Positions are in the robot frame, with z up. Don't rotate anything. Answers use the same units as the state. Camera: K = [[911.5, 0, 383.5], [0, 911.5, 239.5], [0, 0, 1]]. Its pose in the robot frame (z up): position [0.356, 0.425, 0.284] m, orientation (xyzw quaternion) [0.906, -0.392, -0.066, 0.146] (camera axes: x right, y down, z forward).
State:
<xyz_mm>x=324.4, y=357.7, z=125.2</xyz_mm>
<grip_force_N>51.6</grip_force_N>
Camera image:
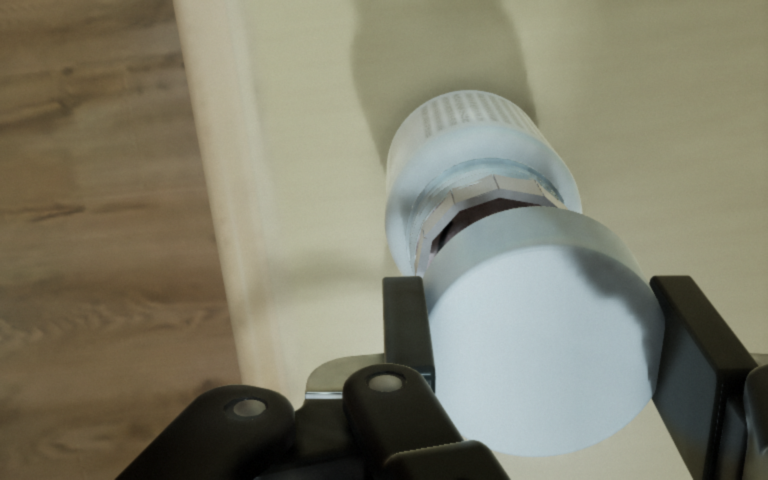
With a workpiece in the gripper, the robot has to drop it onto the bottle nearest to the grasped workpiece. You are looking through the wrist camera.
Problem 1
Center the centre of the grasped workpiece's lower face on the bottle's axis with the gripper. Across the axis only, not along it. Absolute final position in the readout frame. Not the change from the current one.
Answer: x=321.9, y=358.3, z=125.2
